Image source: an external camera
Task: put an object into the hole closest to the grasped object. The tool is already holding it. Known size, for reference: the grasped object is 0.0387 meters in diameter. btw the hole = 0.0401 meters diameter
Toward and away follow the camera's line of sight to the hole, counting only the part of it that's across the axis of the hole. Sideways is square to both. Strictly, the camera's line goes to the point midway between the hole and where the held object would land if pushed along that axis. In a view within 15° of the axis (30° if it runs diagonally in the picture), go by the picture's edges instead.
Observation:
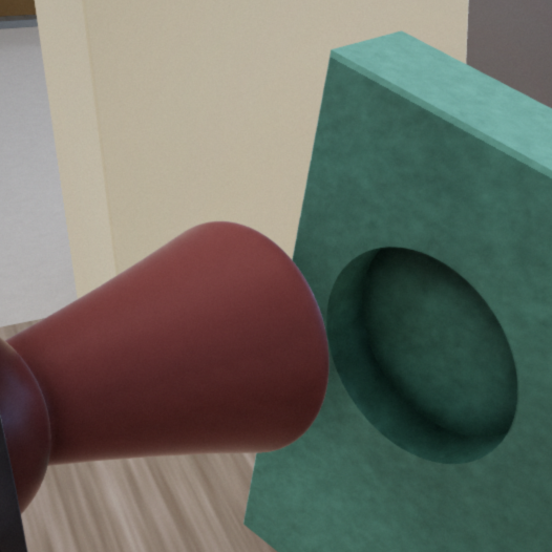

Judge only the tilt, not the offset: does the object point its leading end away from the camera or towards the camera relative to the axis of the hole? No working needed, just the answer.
away
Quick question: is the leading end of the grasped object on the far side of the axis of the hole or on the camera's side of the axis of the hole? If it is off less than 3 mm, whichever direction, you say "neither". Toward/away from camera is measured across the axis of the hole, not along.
far side
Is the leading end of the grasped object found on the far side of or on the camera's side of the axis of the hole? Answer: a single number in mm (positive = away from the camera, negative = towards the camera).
+13.0
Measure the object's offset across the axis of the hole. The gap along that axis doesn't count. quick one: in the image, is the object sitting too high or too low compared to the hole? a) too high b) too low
a
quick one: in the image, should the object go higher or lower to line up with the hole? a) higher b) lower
b
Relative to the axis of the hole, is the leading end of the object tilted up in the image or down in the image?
down
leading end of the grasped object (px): (246, 334)
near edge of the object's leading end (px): (317, 288)
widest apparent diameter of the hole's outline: 236 px
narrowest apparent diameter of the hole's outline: 165 px
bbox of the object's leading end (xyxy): [168, 219, 334, 444]
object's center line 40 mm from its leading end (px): (25, 413)
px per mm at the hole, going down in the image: 5.9
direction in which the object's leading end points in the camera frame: [0.55, -0.21, 0.81]
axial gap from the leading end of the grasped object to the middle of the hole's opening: 17.7 mm
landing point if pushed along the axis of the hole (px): (318, 295)
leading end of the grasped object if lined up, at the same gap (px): (349, 405)
